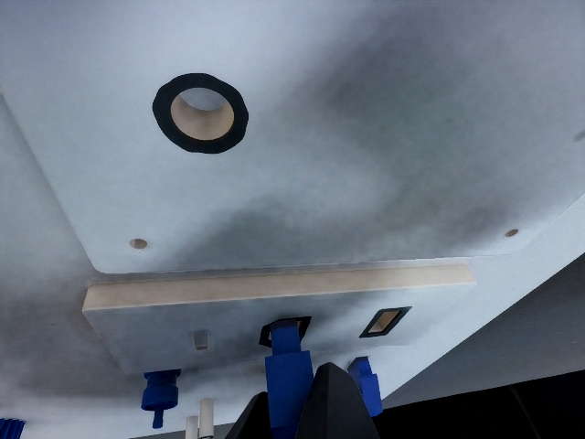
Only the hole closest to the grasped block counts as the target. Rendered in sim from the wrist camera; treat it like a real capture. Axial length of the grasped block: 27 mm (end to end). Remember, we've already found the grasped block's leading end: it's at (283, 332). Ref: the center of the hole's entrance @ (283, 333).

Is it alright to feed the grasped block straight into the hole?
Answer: Not yet. Move the grasped block 8.8 mm farther from the camera. Then slide it straight in.
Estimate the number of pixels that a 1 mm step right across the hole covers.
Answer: 2.9
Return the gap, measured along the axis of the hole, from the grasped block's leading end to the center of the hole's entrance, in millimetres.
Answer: 3.0
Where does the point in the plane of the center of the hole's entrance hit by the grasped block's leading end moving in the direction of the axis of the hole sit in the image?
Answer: (282, 322)
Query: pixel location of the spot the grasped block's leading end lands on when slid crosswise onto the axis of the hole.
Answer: (284, 342)
